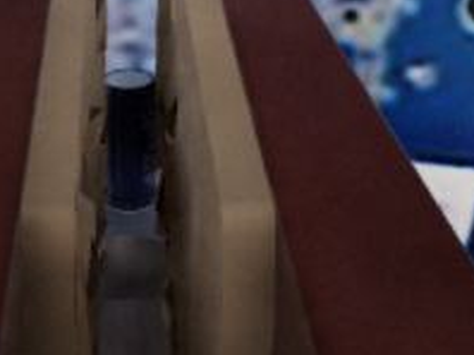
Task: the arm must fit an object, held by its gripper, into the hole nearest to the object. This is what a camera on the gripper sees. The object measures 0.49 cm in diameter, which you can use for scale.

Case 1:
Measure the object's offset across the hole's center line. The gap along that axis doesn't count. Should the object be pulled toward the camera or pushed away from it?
pulled
